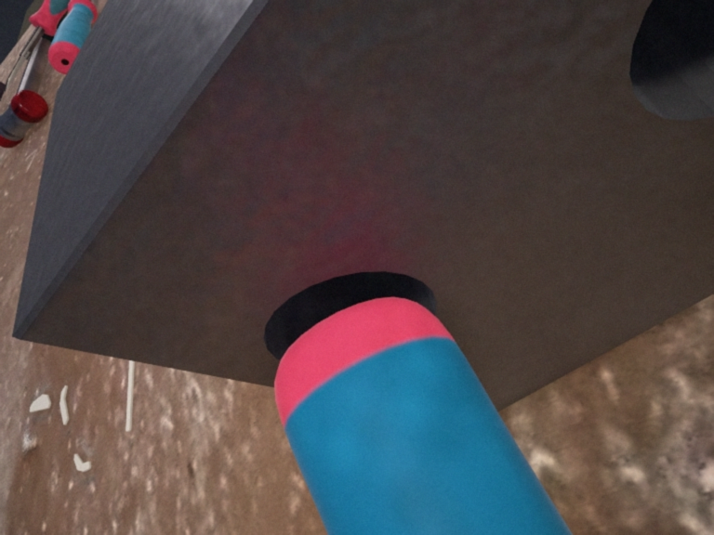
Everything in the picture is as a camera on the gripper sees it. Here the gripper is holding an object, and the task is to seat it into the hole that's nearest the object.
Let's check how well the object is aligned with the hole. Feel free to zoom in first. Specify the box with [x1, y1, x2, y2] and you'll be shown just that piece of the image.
[110, 105, 540, 535]
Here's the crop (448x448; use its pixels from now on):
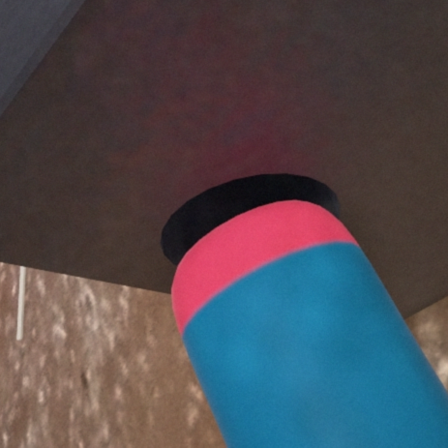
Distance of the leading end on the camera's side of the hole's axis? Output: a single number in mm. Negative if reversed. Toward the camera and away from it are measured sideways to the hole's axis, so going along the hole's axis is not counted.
3
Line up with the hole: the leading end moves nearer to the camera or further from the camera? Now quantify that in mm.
3 mm further
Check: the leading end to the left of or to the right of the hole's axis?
Left
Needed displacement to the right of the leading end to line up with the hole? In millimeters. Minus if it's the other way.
1
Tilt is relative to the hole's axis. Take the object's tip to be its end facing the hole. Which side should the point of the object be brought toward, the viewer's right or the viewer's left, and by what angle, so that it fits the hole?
The viewer's right, 12°
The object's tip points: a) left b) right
a
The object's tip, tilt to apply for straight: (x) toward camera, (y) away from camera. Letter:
y
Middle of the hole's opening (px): (252, 230)
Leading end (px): (247, 244)
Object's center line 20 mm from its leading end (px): (302, 353)
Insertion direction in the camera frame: [-0.21, -0.78, 0.59]
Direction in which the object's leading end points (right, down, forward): [-0.42, -0.76, 0.49]
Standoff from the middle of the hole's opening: 4 mm
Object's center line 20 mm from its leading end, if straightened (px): (274, 360)
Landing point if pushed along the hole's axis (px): (242, 222)
